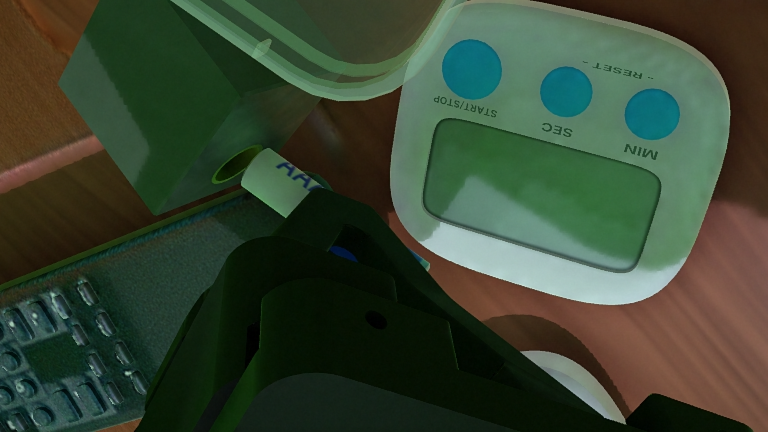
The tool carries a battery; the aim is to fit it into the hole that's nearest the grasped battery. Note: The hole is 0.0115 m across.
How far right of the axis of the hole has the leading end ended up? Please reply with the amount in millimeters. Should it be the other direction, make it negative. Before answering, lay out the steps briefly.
Leading end at (254, 165), hole at (237, 164)
Gap along the axis ≈ 2.0 mm
Pushed straight in, it lands at (248, 158)
Its miss has a component of 12.3 px right
Scale that way ≈ 4.58 px/mm
Offset = 12.3 / 4.58 = 2.7 mm
Final answer: 2.7
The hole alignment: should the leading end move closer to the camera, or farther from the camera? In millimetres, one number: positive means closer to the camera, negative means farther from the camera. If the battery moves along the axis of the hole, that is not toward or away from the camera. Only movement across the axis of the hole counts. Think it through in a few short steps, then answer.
Leading end at (254, 165), hole at (237, 164)
Gap along the axis ≈ 2.0 mm
Pushed straight in, it lands at (248, 158)
Its miss has a component of 2.2 px farther from the camera
Scale that way ≈ 1.32 px/mm
Offset = 2.2 / 1.32 = 1.7 mm
Final answer: 1.7
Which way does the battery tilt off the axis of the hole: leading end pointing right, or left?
left
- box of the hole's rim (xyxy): [215, 147, 259, 181]
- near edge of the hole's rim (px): (232, 158)
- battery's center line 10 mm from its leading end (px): (290, 192)
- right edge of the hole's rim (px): (258, 148)
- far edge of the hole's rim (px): (242, 170)
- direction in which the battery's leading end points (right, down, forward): [-0.81, -0.58, 0.11]
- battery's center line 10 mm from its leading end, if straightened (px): (280, 201)
